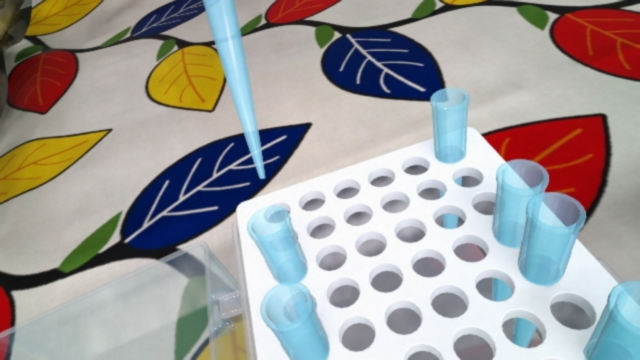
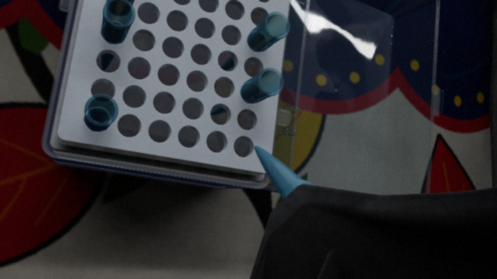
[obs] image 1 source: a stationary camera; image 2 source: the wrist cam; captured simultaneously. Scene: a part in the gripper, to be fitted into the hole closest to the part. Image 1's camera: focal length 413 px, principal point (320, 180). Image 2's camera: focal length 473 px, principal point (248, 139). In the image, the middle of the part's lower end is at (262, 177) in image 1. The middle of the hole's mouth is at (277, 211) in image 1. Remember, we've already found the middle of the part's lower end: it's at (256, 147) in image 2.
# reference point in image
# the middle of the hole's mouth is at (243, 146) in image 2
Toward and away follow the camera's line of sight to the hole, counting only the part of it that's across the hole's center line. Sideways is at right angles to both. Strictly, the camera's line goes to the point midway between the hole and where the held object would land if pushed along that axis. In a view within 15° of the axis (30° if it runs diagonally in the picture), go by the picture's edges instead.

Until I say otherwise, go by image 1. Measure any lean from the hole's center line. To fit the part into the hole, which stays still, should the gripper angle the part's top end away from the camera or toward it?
Angle the top end 20 degrees toward the camera.
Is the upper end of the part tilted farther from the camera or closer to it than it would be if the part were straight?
farther
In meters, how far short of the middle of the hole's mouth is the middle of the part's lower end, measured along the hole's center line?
0.013 m
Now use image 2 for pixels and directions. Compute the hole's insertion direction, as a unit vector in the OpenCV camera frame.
[-0.36, 0.13, 0.93]
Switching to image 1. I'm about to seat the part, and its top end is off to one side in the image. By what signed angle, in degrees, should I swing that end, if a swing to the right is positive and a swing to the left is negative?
-9°
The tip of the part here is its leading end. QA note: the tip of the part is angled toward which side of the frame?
Left
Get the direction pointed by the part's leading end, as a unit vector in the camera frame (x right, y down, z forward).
[0.17, 0.91, 0.38]
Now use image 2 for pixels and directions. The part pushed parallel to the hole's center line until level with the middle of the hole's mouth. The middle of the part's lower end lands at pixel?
(243, 151)
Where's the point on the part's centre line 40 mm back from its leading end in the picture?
(285, 181)
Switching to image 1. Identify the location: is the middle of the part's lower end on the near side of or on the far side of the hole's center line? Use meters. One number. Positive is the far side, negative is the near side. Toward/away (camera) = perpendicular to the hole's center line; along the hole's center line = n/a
0.002
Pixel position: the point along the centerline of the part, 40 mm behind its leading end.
(223, 21)
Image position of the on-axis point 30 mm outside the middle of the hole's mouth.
(241, 130)
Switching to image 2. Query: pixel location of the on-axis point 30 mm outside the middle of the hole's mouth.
(277, 136)
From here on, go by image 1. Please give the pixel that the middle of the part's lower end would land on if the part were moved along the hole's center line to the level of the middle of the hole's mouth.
(275, 208)
